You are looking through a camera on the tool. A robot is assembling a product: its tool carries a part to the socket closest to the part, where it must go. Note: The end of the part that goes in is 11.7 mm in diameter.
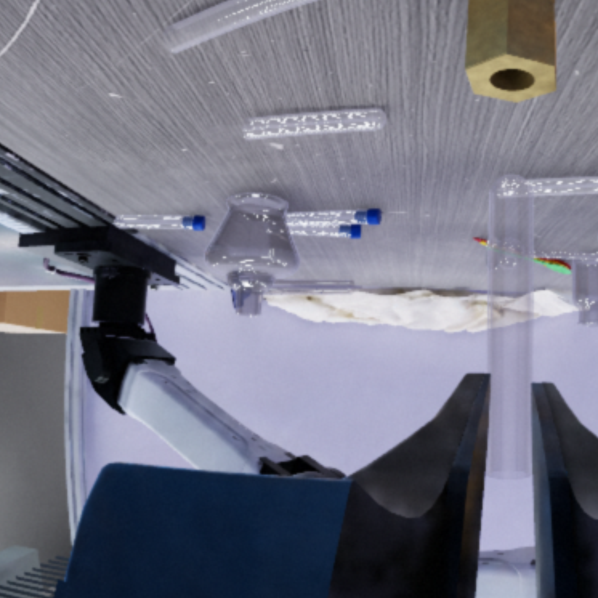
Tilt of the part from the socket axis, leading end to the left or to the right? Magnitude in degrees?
0°

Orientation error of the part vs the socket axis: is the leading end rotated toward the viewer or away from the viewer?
Toward

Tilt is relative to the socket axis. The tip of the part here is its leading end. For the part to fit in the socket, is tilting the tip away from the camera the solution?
Yes

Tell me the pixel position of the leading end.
(511, 175)

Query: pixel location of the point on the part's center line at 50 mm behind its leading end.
(509, 365)

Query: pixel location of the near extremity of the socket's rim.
(512, 68)

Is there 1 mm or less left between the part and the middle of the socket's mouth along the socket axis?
No

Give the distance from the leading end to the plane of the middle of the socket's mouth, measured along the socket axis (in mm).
29.0 mm

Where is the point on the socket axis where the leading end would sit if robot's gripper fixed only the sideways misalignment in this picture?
(510, 174)

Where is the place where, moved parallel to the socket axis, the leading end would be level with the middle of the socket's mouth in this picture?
(513, 81)
